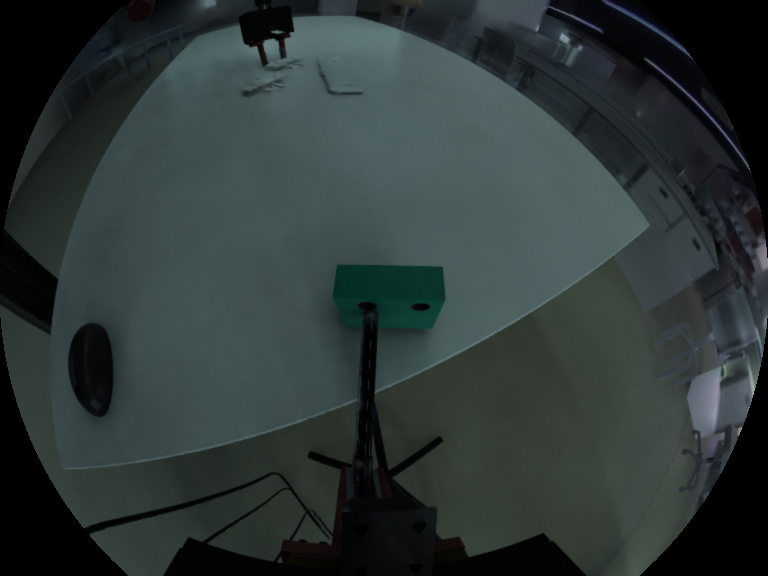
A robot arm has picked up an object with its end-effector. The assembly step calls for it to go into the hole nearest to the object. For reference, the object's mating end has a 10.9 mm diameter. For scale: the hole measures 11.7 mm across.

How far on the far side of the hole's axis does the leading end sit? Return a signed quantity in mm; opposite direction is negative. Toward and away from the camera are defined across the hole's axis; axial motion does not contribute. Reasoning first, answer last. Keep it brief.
Leading end at [370, 312], hole at [367, 306]
Gap along the axis ≈ 0.8 mm
Pushed straight in, it lands at [370, 311]
Its miss has a component of 4.9 px away from the camera
Scale that way ≈ 0.57 px/mm
Offset = 4.9 / 0.57 = 8.6 mm
Answer: 8.6
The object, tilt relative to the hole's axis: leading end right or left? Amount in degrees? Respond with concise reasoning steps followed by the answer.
Leading end at [370, 312]
50 mm back along its center line: [366, 384]
If it were straight, that would be at [367, 384]
The difference has a component of 0.6 px left
At about 1.57 px/mm, that's 0.6 / 1.57 = 0.4 mm
Its back end leans asin(0.4 / 50) = 0° that way
Answer: 0 degrees
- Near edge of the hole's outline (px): [367, 302]
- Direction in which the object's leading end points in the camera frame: [0.04, -0.89, 0.45]
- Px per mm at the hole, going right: 1.5
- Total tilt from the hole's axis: 1 degree
